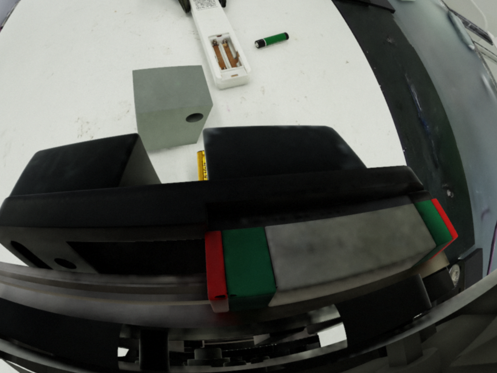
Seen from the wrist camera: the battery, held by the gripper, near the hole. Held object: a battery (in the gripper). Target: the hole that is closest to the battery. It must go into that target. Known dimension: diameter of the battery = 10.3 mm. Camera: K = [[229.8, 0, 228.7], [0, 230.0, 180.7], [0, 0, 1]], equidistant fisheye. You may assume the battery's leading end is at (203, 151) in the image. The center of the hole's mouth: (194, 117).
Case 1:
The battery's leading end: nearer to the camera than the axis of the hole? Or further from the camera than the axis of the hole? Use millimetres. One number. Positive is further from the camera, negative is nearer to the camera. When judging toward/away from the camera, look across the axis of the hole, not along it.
2
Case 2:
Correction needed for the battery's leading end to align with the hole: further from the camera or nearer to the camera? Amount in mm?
nearer, 2 mm
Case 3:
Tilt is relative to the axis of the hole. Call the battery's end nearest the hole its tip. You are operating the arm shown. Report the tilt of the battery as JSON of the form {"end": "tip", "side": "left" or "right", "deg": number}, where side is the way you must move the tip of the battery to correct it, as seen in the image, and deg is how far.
{"end": "tip", "side": "left", "deg": 10.9}
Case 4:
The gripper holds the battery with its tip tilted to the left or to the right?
The tip is tilted to the right.
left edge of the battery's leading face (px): (196, 152)
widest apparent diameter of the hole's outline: 18 px
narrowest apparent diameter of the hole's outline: 8 px
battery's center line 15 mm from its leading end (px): (205, 173)
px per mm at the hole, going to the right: 1.4
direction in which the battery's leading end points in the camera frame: [-0.07, -0.99, 0.11]
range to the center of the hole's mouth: 16.8 cm
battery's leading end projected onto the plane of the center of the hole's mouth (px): (195, 119)
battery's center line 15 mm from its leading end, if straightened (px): (209, 172)
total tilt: 12.2°
